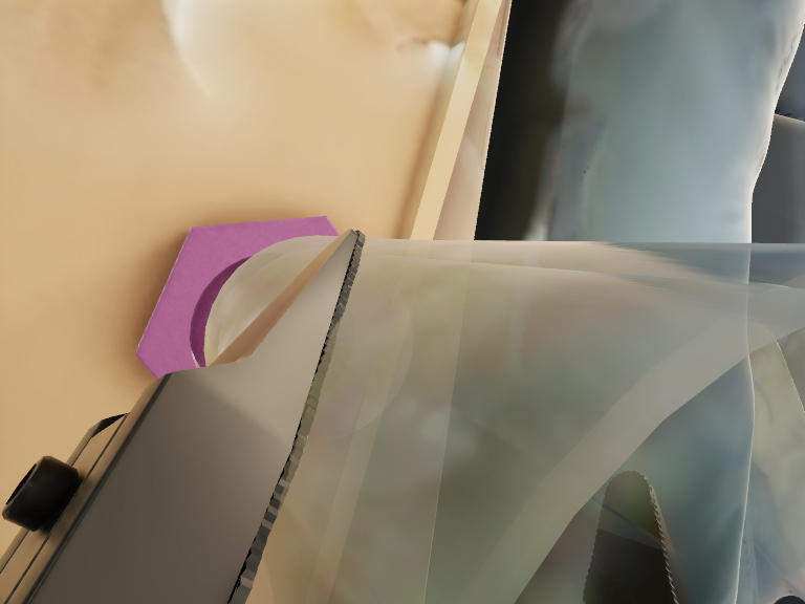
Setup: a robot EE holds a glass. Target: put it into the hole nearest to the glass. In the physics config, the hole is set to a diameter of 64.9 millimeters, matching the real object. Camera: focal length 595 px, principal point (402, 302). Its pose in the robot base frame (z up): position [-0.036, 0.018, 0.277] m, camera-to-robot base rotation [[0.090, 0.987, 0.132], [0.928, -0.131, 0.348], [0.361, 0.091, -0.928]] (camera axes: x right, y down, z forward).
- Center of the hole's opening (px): (276, 334)
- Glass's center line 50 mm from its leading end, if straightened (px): (372, 381)
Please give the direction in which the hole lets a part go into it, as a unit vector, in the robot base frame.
[0.00, 0.00, -1.00]
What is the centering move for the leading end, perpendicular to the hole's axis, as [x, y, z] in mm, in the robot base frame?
[8.4, 0.1, 0.0]
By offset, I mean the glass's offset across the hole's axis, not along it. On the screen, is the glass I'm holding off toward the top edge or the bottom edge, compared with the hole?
top
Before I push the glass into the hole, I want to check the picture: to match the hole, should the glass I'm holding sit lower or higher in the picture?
lower
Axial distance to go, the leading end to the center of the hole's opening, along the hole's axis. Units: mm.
Can't tell exactly when looking along the axis: roughly 72 to 97 mm. A side view would help.
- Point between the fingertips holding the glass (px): (508, 363)
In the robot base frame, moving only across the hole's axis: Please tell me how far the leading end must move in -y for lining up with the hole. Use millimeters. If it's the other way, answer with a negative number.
-0.1
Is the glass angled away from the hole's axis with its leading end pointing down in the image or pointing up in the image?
Up
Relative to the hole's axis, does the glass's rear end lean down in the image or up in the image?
Down
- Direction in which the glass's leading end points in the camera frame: [-0.37, -0.14, 0.92]
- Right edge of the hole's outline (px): (354, 329)
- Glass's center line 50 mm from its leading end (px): (375, 393)
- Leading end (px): (316, 342)
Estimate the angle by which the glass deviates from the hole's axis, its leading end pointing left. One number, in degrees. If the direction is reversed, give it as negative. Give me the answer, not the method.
1
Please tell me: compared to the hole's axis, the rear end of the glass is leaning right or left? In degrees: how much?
Right, 1°
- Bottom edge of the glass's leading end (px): (316, 445)
